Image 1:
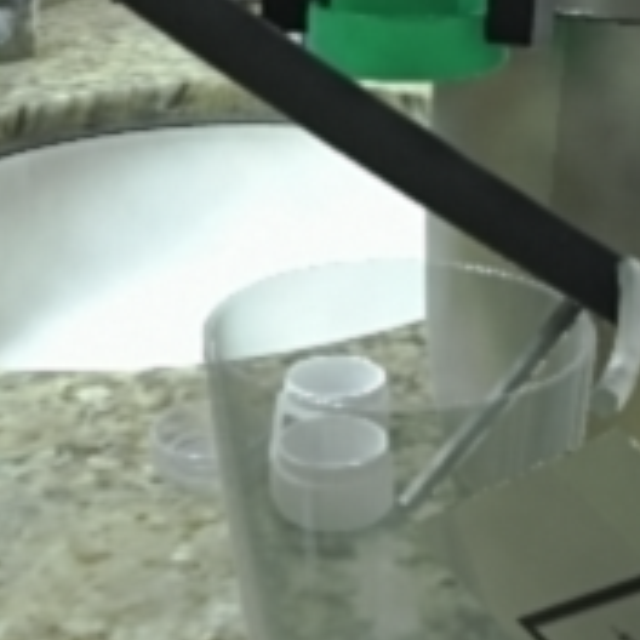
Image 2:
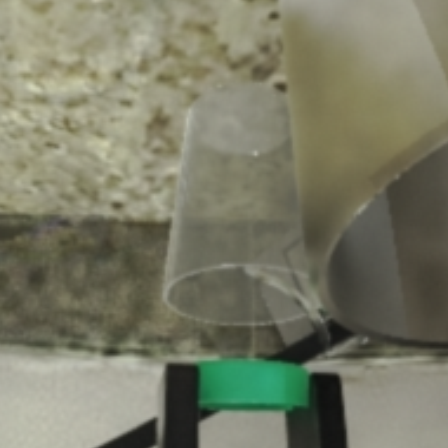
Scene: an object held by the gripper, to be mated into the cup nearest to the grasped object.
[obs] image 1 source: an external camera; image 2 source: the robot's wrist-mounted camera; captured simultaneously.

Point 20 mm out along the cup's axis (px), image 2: (245, 360)
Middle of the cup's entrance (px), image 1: (399, 322)
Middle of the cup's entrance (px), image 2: (245, 299)
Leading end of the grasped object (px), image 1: (407, 58)
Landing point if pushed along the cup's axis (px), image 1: (399, 248)
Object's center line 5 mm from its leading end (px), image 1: (408, 25)
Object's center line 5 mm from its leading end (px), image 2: (245, 389)
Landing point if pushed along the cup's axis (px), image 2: (245, 257)
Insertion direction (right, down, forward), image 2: [0.01, -0.90, 0.43]
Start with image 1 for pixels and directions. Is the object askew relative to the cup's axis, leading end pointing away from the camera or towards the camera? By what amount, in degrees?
Away, 4.9°
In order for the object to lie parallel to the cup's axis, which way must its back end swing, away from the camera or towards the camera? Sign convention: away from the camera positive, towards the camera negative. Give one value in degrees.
4.9
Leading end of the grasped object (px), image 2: (246, 368)
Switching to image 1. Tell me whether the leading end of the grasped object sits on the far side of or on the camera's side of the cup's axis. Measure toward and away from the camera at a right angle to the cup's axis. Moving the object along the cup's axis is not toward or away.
Far side
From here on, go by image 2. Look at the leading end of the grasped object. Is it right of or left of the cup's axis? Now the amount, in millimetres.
Right, 0.3 mm
